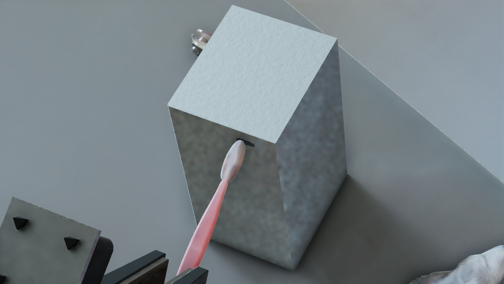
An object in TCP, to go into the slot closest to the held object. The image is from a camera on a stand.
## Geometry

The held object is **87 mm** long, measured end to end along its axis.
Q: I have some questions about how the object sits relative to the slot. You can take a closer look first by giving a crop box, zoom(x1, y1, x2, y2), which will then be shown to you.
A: zoom(180, 110, 280, 210)
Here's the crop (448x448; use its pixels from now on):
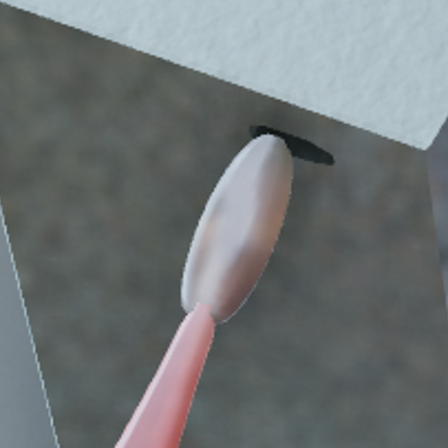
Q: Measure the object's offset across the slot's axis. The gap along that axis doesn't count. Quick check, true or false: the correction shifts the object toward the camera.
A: False
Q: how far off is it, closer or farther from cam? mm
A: closer, 2 mm
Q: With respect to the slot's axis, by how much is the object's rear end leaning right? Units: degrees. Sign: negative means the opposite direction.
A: 8
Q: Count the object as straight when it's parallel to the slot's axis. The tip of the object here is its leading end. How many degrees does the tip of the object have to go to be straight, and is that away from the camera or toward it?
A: 7°, away from the camera
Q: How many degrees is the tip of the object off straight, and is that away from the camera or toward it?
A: 7°, toward the camera
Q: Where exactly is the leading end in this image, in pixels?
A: (274, 139)
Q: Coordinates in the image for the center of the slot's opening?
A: (291, 145)
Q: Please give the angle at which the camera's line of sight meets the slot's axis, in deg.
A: 61°
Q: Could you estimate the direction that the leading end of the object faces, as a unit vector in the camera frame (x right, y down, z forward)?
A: [0.35, -0.86, 0.38]
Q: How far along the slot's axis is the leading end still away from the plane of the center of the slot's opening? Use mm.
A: 1 mm
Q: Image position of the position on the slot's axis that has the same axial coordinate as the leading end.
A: (284, 157)
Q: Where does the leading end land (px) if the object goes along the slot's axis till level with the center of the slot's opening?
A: (282, 128)
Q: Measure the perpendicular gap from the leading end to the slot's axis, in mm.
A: 2 mm
